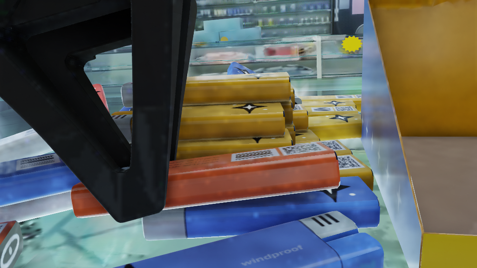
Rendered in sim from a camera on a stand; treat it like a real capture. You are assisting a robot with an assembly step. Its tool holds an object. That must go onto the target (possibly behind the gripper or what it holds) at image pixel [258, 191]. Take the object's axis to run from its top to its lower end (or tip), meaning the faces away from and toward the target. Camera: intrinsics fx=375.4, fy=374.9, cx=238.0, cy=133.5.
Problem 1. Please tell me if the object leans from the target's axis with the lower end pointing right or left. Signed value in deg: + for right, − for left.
4
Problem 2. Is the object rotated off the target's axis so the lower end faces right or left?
Right
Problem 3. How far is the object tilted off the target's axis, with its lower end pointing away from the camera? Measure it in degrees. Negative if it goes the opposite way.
-9
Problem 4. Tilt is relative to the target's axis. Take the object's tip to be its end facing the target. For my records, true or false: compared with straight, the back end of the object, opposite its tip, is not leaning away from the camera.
False
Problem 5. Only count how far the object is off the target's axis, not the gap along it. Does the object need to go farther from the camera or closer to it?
Farther from the camera, by 12.9 mm.
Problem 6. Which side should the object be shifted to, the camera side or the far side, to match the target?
The far side, 12.9 mm.
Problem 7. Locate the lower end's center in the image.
[209, 196]
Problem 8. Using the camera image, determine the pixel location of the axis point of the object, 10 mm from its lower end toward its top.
[205, 166]
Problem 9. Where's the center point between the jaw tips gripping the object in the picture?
[148, 206]
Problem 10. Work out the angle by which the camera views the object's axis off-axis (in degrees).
75
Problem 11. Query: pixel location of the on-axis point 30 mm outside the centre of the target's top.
[254, 113]
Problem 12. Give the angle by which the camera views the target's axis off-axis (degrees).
66
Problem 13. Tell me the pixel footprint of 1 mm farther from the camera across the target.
1.1
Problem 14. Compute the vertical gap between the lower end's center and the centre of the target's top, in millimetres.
5.3
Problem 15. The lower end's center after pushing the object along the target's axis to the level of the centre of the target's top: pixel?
[210, 210]
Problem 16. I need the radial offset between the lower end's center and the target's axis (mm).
21.5
